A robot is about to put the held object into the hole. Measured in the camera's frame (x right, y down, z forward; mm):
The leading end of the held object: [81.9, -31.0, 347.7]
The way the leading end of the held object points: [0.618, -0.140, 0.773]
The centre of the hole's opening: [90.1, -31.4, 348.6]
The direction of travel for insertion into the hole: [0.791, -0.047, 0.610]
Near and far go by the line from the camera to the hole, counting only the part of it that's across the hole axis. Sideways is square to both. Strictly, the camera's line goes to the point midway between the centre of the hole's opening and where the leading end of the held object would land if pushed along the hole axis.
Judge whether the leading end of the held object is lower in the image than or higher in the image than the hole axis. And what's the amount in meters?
0.0004 m lower

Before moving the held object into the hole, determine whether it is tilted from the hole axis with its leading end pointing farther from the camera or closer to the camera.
farther

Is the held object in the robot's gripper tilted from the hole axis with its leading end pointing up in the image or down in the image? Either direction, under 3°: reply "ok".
up

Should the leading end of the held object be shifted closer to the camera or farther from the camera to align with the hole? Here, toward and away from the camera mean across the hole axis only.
closer
